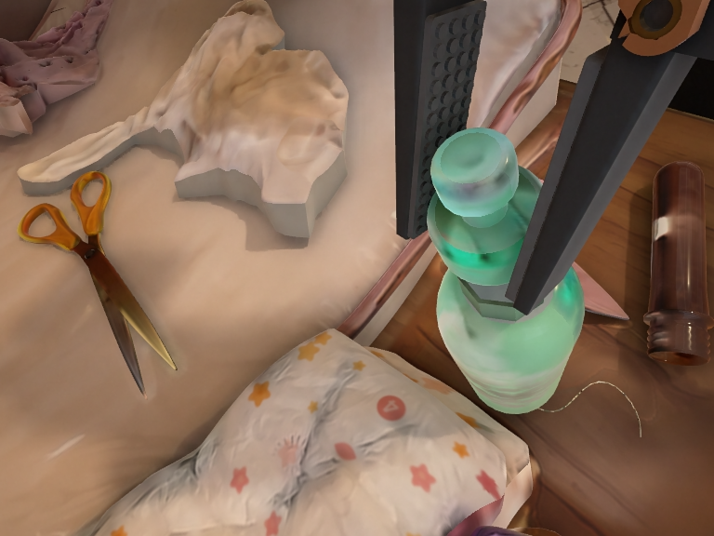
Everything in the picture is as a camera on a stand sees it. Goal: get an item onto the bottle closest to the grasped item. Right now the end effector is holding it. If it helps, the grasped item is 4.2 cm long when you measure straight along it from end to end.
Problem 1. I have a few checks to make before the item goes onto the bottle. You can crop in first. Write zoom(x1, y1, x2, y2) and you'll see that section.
zoom(404, 70, 714, 380)
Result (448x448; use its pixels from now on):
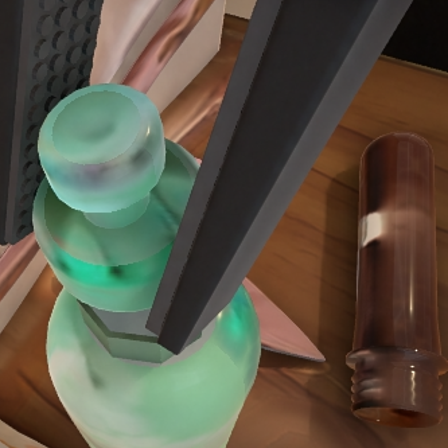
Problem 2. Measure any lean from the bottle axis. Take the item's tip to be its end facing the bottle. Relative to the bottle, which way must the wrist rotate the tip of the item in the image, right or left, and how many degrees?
Left, 3 degrees
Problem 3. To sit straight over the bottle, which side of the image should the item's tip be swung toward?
Left
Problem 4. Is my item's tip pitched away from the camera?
Yes.
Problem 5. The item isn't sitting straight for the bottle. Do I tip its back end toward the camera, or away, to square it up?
Away
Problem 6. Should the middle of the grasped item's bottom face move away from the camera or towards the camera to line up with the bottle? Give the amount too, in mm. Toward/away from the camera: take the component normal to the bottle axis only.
Towards, 8.2 mm
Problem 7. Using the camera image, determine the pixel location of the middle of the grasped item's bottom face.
(125, 239)
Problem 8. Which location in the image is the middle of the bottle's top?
(141, 284)
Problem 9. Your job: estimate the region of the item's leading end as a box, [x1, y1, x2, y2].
[49, 172, 210, 312]
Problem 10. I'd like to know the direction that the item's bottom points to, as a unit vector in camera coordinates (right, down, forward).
[0.39, 0.36, 0.85]
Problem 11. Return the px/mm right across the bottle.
4.8
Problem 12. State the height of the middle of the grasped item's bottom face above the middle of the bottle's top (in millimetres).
6.1 mm
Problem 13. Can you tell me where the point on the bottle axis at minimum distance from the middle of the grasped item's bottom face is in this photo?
(139, 272)
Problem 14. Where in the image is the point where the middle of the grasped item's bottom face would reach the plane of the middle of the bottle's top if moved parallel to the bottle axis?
(127, 252)
